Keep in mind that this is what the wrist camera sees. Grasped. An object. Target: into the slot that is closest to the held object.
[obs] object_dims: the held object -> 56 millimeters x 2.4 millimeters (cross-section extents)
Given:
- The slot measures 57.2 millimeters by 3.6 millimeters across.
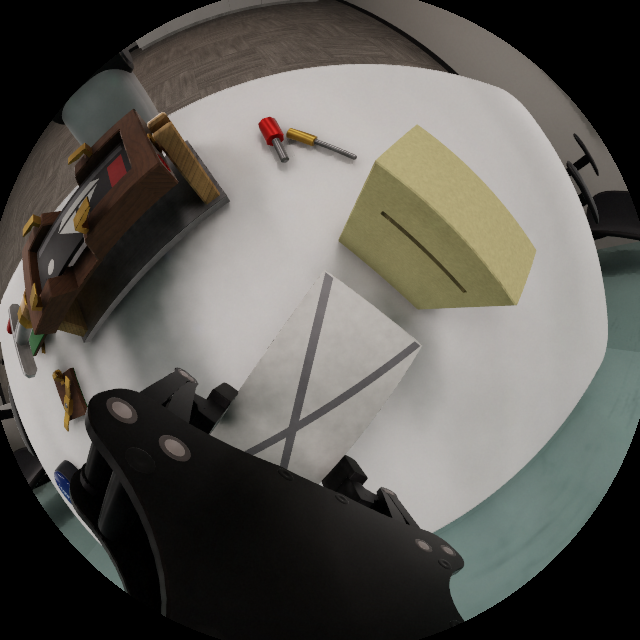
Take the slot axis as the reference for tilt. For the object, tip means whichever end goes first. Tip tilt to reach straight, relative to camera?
3° toward the camera.

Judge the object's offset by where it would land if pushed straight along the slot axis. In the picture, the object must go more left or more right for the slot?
More right

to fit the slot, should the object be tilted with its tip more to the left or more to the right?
right
